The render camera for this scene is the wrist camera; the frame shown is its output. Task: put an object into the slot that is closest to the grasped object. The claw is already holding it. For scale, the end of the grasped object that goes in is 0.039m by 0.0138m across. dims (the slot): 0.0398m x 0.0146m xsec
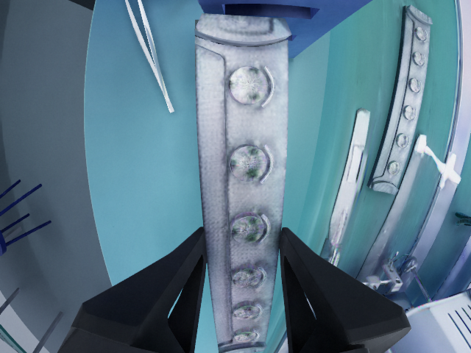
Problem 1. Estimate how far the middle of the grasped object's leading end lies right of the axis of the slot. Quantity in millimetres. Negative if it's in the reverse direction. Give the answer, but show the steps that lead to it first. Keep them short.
Leading end at [241, 19], slot at [270, 10]
Gap along the axis ≈ 4.9 mm
Pushed straight in, it lands at [241, 9]
Its miss has a component of 28.7 px left
Scale that way ≈ 2.36 px/mm
Offset = 28.7 / 2.36 = 12.2 mm
Answer: -12.2
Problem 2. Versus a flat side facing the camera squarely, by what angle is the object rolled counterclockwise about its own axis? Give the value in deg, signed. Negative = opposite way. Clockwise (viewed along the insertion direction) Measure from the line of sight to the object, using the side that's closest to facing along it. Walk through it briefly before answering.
Across its leading end, its midline runs from [195, 19] to [285, 23]
Square to the camera, that would run from [195, 22] to [287, 21]
So it's rolled about 10° clockwise
Answer: -10
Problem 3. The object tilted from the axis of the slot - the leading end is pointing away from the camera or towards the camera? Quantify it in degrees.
away, 1 degree
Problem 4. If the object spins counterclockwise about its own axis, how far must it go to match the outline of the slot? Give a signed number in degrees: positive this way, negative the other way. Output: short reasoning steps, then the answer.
Across its leading end, its midline runs from [195, 19] to [285, 23]
Matched to the slot, that would run from [196, 22] to [287, 21]
So it's rolled about 11° clockwise
Answer: 11
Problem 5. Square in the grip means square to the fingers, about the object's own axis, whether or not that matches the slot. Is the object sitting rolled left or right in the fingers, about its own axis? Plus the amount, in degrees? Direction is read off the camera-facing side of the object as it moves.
right, 11 degrees
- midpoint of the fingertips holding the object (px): [243, 236]
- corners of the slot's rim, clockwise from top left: [221, 4], [320, 8], [310, 19], [224, 16]
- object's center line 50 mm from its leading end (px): [243, 133]
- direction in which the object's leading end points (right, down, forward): [-0.01, -0.95, -0.32]
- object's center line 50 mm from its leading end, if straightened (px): [243, 132]
